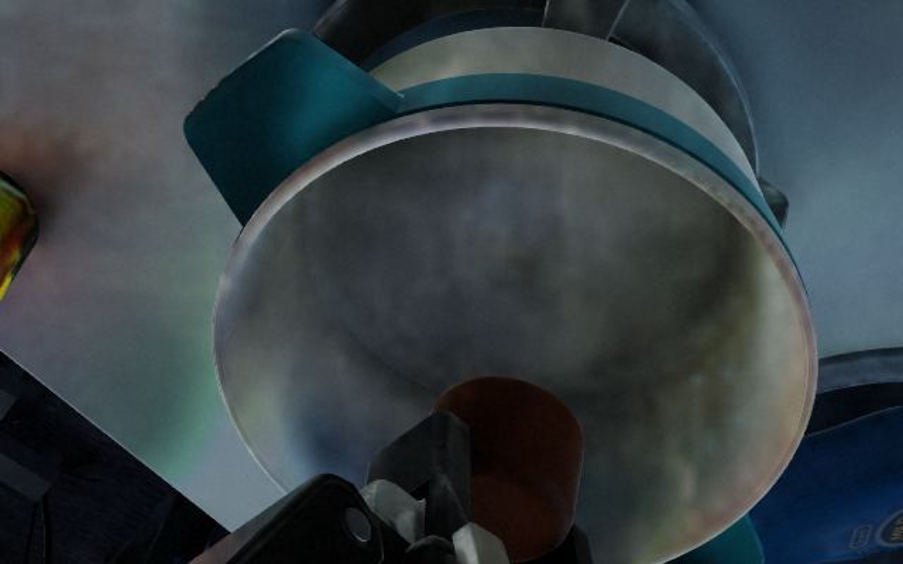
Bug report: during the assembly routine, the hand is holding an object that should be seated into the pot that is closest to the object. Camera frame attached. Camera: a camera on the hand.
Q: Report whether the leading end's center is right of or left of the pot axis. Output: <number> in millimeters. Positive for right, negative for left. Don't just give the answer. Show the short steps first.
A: Leading end at (508, 423), pot at (504, 391)
Gap along the axis ≈ 9.8 mm
Pushed straight in, it lands at (511, 391)
Its miss has a component of 7.3 px right
Scale that way ≈ 4.86 px/mm
Offset = 7.3 / 4.86 = 1.5 mm
Final answer: 1.5
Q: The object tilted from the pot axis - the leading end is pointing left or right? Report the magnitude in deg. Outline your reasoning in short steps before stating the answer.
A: Leading end at (508, 423)
20 mm back along its center line: (489, 504)
If it were straight, that would be at (501, 498)
The difference has a component of 11.6 px left
At about 5.51 px/mm, that's 11.6 / 5.51 = 2.1 mm
Its back end leans asin(2.1 / 20) = 6° that way, so its leading end points right
Final answer: right, 6°
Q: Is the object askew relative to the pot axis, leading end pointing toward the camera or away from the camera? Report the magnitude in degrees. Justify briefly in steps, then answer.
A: If it were straight, the object would be seen about 42° from end-on
It's seen about 49° from end-on
Its back end leans 49 - 42 = 7° away from the camera, so its leading end points toward the camera
Final answer: toward, 7°
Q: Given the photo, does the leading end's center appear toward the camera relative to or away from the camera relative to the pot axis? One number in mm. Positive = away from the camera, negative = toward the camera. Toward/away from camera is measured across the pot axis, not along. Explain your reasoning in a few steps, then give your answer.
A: Leading end at (508, 423), pot at (504, 391)
Gap along the axis ≈ 9.8 mm
Pushed straight in, it lands at (511, 391)
Its miss has a component of 0.5 px toward the camera
Scale that way ≈ 3.72 px/mm
Offset = 0.5 / 3.72 = 0.1 mm
Final answer: -0.1
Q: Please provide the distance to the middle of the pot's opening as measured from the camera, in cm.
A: 20.4 cm
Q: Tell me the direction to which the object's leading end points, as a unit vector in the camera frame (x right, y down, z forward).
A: [0.22, -0.63, 0.75]
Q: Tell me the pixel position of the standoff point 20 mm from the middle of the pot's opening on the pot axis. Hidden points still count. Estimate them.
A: (497, 459)
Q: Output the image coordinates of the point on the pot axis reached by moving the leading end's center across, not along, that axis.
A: (501, 423)
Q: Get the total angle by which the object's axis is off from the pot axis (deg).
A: 9°
